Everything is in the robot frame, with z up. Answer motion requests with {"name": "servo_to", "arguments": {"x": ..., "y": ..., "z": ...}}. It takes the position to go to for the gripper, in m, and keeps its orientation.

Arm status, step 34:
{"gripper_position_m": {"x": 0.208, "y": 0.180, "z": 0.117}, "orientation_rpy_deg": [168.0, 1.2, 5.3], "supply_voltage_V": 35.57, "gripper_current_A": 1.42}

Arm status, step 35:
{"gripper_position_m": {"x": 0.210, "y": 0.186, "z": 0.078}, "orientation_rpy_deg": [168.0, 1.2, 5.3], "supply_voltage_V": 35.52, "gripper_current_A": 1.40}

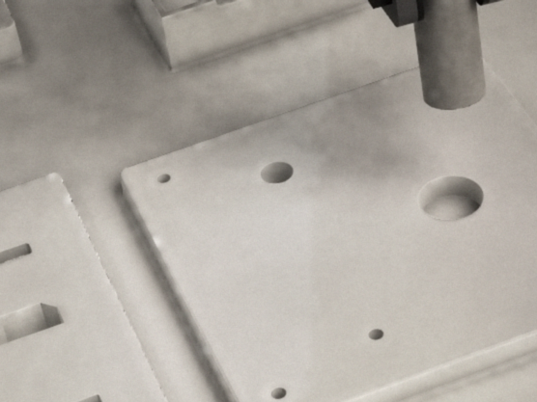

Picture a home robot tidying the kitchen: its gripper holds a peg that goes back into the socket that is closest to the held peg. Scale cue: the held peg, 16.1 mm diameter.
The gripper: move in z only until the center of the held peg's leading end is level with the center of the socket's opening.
{"name": "servo_to", "arguments": {"x": 0.210, "y": 0.186, "z": 0.047}}
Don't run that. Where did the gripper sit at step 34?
{"x": 0.208, "y": 0.180, "z": 0.117}
